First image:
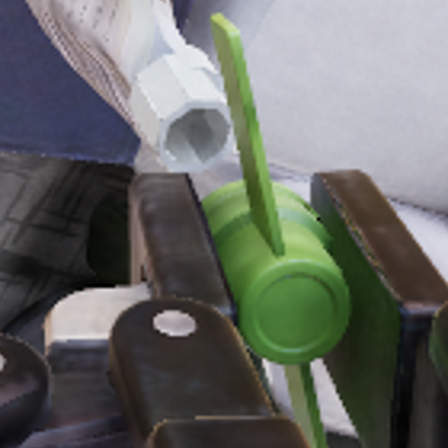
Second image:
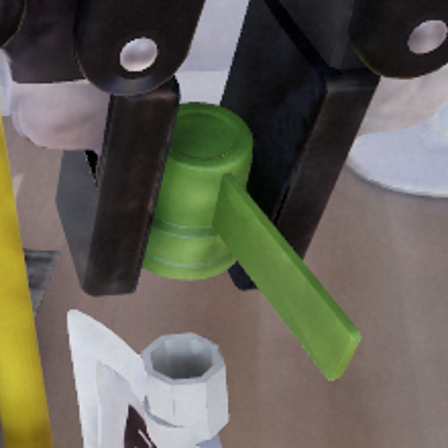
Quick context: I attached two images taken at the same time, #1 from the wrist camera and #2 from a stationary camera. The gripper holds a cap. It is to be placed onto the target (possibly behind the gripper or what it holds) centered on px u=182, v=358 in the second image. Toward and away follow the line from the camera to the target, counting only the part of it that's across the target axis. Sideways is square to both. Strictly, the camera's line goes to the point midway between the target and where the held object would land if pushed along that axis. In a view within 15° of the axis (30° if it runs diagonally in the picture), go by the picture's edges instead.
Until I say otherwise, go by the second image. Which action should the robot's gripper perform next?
Tilt the cap's rear end 10.3° to the left and 14.9° away from the viewer, pivoting on its leading end. Move the cap 1.1 mm to the left and 1.3 mm toward the viewer. Then guide it straight on.
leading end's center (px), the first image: (248, 247)
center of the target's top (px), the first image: (197, 136)
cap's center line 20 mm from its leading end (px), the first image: (298, 314)
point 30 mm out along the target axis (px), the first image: (280, 274)
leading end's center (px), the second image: (178, 232)
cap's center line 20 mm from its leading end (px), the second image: (199, 132)
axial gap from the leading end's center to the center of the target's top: 23.2 mm
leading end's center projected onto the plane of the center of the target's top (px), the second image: (188, 352)
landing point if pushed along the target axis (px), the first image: (187, 144)
